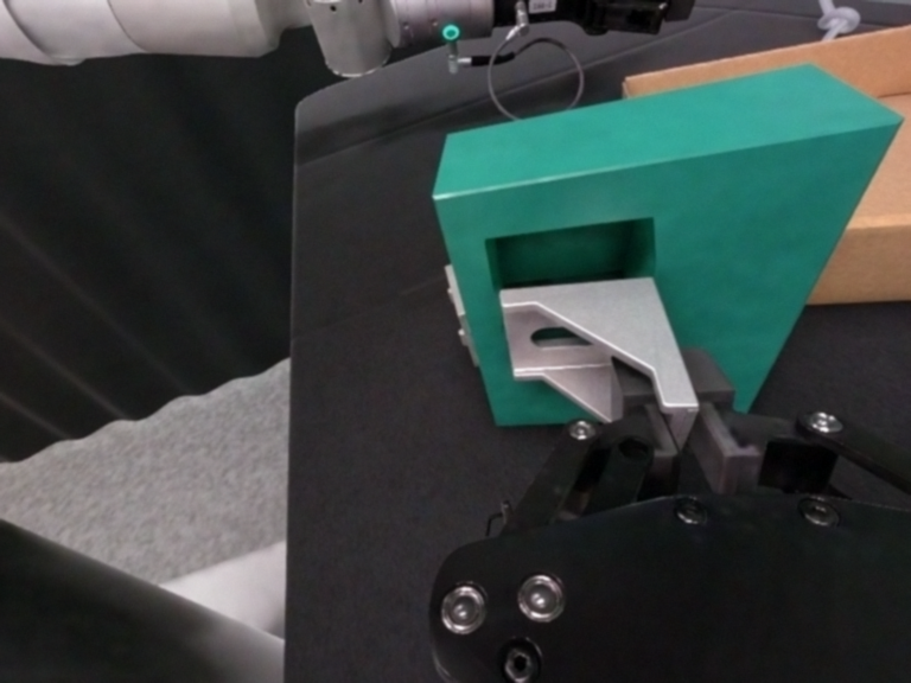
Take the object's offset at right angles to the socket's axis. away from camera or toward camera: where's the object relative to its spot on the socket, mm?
away from camera, 14.0 mm
